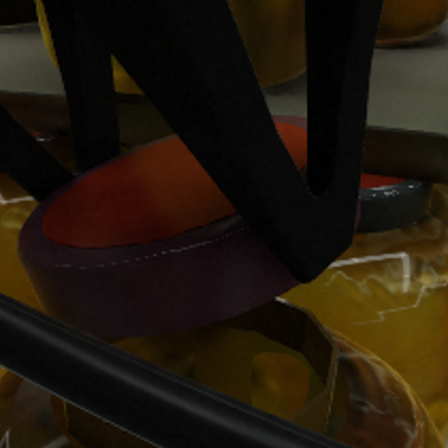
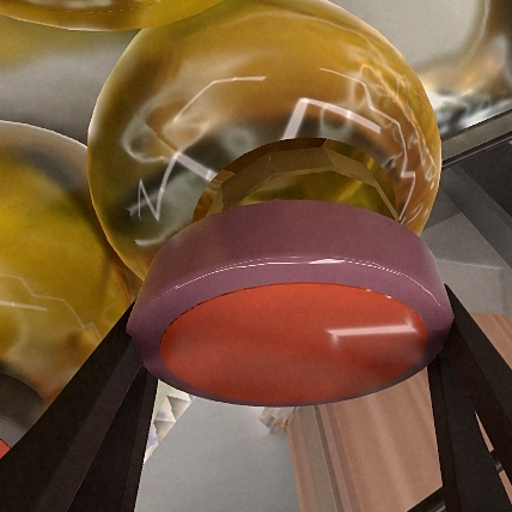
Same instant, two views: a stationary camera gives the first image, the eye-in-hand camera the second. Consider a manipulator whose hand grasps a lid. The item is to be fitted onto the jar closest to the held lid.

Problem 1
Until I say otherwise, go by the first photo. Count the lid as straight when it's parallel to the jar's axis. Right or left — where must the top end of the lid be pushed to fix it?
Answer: It must be pushed to the right.
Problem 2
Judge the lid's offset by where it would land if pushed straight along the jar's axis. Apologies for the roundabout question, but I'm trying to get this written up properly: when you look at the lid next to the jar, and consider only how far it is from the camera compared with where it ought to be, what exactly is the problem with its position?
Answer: It's too far from the camera
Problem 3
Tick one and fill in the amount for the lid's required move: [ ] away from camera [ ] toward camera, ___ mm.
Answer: Toward camera, 8.3 mm
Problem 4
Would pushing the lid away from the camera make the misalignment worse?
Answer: Yes
